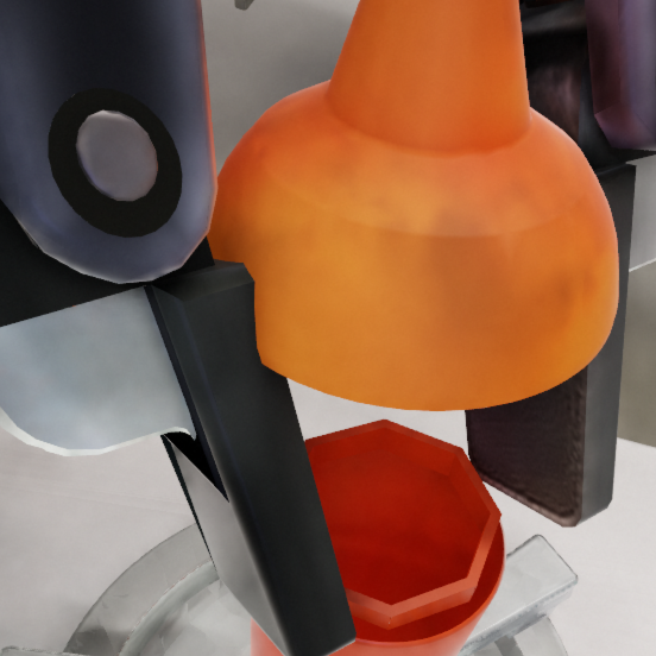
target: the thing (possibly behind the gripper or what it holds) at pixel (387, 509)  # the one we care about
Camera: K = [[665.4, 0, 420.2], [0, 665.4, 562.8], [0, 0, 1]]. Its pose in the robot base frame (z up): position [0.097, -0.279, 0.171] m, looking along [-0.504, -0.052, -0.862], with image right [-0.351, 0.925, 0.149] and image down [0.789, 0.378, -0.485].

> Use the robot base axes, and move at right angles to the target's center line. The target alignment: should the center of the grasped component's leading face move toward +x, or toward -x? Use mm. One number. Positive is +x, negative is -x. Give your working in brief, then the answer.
Move to the right ≈ 1.7 mm, along [-0.24, 0.97, 0.00]
Move away from the viewer ≈ -2.6 mm, along [-0.97, -0.24, 0.00]
x: 1.7 × -0.24 + -2.6 × -0.97 = 2.1 mm
Answer: +2.1
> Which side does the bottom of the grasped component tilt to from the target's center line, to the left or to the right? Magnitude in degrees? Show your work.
Bottom at (412,276)
10 mm back along its center line: (421,152)
If it were straight, that would be at (431,160)
The difference has a component of 11.2 px to the left
At about 13.55 px/mm, that's 11.2 / 13.55 = 0.8 mm
Its top leans asin(0.8 / 10) = 5° that way, so its bottom points to the right
Answer: 5° right
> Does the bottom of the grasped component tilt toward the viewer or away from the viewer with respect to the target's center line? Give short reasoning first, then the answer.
Bottom at (412,276)
10 mm back along its center line: (421,152)
If it were straight, that would be at (431,160)
The difference has a component of 6.0 px away from the viewer
At about 7.57 px/mm, that's 6.0 / 7.57 = 0.8 mm
Its top leans asin(0.8 / 10) = 5° that way, so its bottom points toward the viewer
Answer: toward
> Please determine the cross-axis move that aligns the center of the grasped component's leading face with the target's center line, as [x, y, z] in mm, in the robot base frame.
[2.1, 2.3, 0.0]
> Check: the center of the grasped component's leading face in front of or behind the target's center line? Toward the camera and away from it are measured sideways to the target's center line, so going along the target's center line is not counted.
behind
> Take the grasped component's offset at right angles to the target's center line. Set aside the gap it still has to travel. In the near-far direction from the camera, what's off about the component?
It's too far from the camera.
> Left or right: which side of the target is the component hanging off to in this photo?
left
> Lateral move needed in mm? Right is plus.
1.7 mm
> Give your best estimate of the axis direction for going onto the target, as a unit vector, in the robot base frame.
[0.00, 0.00, -1.00]
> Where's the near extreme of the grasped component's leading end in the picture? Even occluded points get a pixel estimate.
(383,416)
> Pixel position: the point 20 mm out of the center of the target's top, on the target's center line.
(409,399)
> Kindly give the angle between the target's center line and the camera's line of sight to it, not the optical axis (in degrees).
34
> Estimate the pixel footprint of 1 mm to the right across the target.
7.9
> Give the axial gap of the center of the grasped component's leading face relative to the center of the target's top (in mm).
32.1
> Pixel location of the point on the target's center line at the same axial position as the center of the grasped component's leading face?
(428,299)
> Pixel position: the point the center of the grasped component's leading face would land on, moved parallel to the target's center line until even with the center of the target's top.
(377,490)
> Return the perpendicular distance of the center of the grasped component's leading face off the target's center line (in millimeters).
3.1
